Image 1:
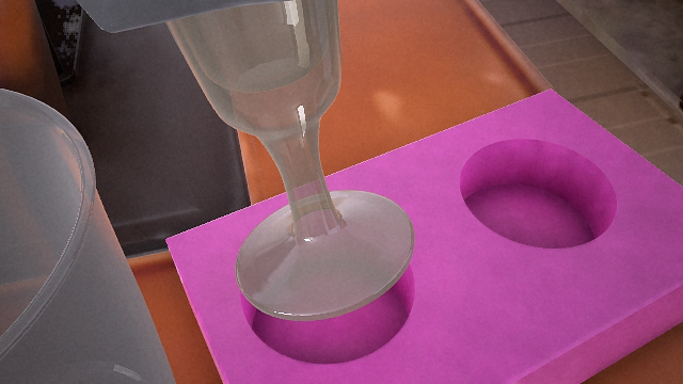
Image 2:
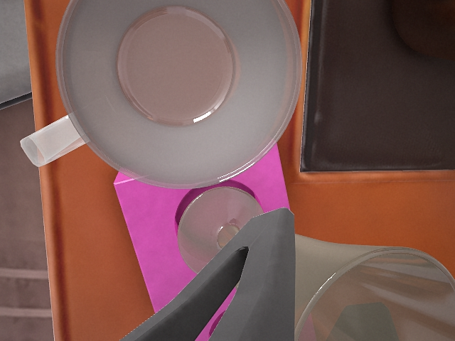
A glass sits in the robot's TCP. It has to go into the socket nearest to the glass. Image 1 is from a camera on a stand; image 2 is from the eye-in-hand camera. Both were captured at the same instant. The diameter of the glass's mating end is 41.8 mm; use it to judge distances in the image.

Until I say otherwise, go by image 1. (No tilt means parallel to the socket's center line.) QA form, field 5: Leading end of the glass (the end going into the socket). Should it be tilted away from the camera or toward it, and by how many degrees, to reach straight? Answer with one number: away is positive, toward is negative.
11.6°
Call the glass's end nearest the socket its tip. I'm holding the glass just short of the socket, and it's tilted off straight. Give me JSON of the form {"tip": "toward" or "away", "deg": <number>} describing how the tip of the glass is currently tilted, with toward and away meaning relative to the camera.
{"tip": "toward", "deg": 11.6}
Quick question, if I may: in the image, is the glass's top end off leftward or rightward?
It is off 10.6° leftward.
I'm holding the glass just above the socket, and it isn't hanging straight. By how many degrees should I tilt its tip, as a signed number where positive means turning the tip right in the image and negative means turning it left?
-10.6°
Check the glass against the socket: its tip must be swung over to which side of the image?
Left
